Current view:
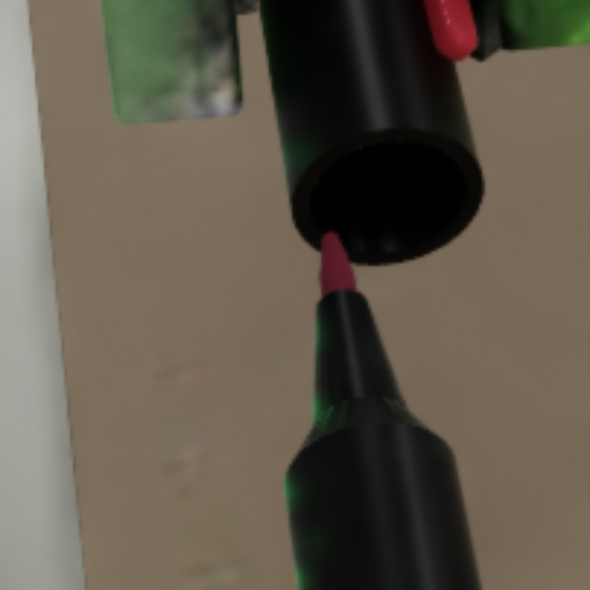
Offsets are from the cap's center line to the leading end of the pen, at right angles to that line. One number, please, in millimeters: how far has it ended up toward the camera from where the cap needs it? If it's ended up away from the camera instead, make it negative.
+4.4 mm
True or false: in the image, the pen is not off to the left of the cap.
False
